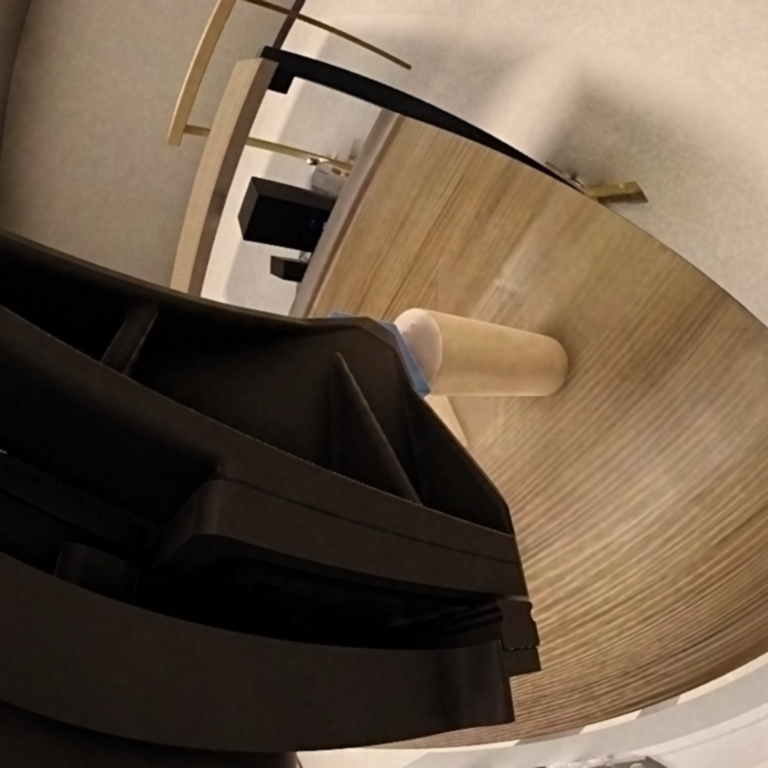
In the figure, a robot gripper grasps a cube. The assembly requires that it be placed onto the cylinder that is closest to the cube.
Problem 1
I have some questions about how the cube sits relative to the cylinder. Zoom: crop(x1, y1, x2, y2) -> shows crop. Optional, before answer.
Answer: crop(290, 260, 520, 490)
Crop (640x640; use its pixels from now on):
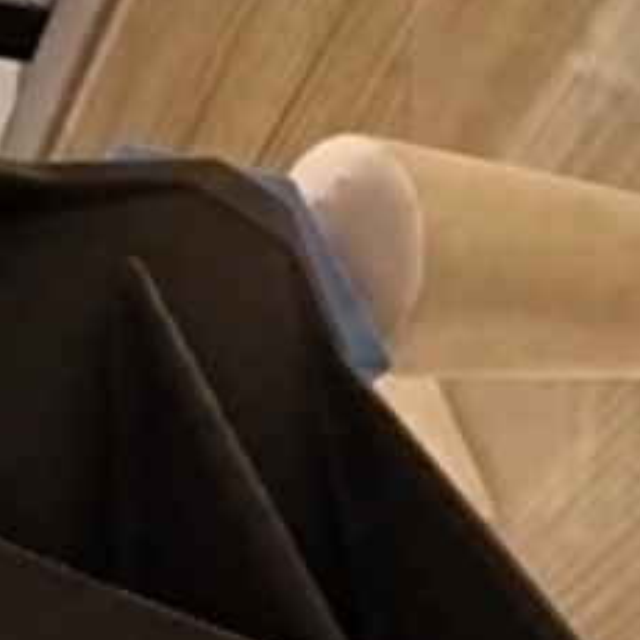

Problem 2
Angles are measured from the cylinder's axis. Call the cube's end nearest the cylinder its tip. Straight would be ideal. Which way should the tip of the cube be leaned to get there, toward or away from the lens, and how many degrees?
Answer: Toward the lens, 15°

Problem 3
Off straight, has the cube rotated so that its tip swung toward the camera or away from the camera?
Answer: Away from the camera

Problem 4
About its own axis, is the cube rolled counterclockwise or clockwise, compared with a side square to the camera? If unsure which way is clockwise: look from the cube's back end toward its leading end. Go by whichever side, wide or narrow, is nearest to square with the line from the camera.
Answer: counterclockwise

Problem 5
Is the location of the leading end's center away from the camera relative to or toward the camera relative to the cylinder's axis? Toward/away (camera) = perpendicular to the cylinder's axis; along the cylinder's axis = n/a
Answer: away

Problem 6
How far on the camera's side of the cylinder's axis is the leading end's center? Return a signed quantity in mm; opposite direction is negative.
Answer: -4

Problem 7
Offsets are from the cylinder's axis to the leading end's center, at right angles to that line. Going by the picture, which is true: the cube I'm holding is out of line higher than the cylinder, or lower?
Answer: lower
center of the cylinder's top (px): (333, 254)
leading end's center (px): (256, 335)
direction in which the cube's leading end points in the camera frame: [0.61, 0.01, 0.79]
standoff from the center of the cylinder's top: 8 mm
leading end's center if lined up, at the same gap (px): (284, 249)
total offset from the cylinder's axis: 11 mm
